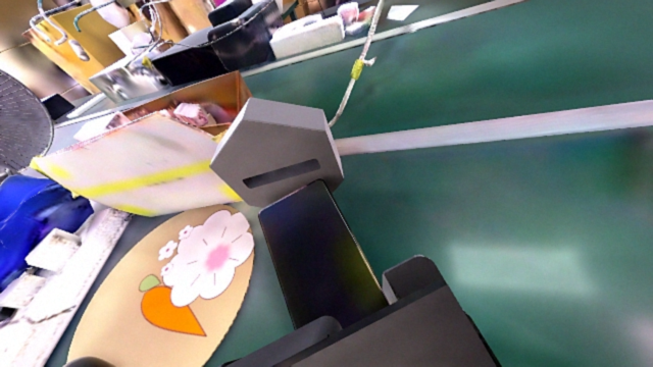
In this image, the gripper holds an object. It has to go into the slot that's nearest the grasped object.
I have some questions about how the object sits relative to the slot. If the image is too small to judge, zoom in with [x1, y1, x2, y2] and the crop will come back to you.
[180, 120, 400, 340]
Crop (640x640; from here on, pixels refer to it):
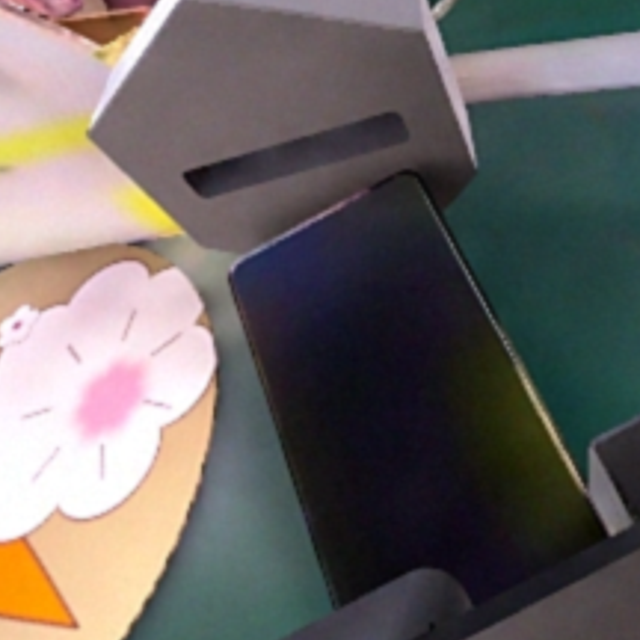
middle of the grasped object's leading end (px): (322, 218)
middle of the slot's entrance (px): (294, 157)
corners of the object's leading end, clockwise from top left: (226, 262), (407, 164), (414, 176), (240, 270)
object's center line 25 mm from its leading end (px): (349, 282)
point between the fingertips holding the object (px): (481, 597)
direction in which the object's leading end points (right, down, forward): [-0.42, -0.78, 0.47]
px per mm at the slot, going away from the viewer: 2.2
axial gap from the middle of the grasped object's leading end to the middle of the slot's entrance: 11.7 mm
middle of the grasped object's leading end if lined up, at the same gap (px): (292, 184)
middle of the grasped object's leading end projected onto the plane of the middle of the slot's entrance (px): (323, 191)
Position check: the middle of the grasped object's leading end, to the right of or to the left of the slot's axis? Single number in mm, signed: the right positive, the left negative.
10.1
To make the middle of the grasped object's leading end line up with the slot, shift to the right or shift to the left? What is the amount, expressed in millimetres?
10.1 mm left
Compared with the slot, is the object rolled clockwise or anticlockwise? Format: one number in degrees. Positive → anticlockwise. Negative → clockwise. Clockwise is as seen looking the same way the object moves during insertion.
0
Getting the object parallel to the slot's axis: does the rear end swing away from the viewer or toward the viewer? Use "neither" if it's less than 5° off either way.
toward
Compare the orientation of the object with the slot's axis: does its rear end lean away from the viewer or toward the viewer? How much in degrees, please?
7° away
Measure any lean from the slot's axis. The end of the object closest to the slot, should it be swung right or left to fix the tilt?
It should be swung right.
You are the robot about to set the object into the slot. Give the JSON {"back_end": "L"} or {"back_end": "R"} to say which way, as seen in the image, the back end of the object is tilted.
{"back_end": "R"}
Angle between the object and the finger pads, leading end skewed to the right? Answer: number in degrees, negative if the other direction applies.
-1
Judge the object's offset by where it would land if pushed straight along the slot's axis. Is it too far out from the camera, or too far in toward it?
Too far out from the camera, 16.0 mm.
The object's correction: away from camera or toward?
Toward the camera.
